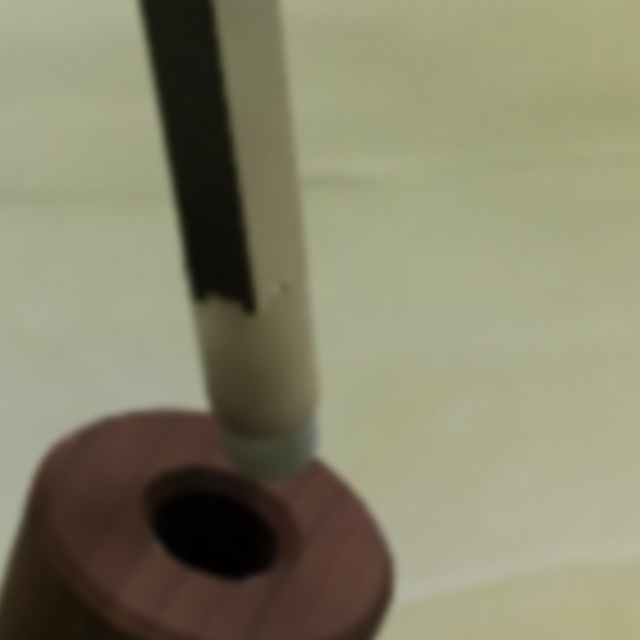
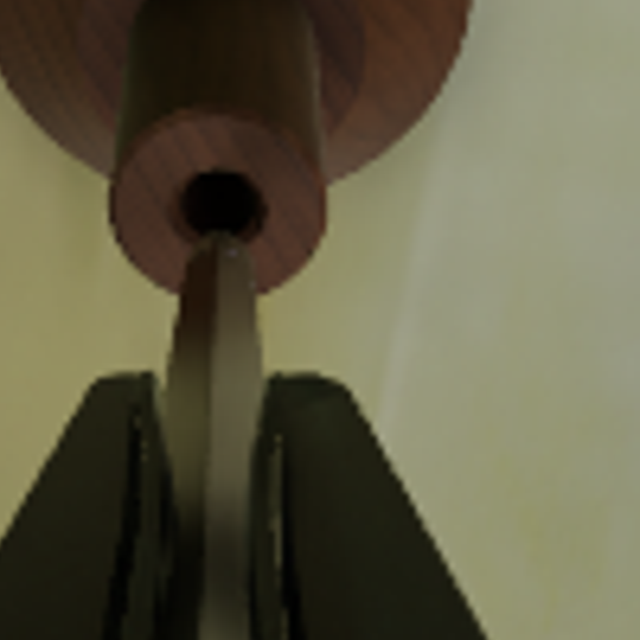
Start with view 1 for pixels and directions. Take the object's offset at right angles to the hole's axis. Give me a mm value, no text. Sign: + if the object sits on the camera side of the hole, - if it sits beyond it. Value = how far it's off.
-2.5

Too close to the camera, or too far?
Too far.

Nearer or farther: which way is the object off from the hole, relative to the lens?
Farther

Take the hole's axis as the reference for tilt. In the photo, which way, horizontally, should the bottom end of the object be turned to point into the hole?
Left

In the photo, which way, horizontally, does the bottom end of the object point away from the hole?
Right

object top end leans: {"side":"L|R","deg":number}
{"side":"L","deg":16.3}

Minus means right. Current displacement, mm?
-1.4 mm

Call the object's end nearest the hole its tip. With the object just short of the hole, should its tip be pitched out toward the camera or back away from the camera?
Out toward the camera

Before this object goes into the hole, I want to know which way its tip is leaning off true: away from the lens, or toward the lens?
Away from the lens

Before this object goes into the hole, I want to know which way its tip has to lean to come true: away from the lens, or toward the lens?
Toward the lens
